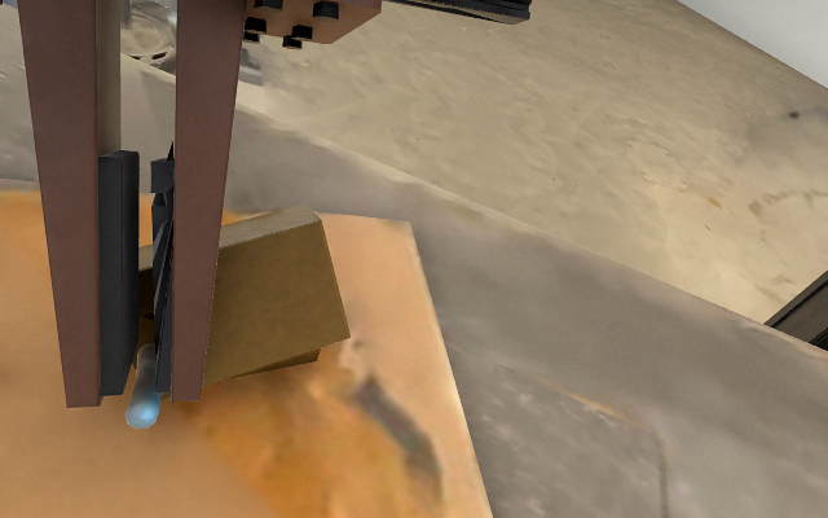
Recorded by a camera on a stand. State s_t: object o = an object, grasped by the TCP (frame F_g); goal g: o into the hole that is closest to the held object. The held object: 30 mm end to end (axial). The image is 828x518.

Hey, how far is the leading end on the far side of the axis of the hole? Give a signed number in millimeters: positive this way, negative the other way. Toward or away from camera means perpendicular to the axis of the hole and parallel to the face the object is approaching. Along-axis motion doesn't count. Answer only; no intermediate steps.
5.1
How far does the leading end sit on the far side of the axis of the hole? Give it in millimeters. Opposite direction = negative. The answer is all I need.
5.1
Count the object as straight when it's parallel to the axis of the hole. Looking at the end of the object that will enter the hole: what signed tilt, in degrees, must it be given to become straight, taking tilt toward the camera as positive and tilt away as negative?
4.5°
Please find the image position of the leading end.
(150, 352)
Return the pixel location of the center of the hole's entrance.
(151, 326)
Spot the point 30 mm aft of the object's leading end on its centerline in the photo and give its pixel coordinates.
(141, 418)
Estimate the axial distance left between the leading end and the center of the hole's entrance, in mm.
1.1 mm
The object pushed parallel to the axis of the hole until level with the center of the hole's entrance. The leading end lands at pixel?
(151, 350)
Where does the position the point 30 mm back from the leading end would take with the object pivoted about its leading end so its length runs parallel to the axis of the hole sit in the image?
(136, 432)
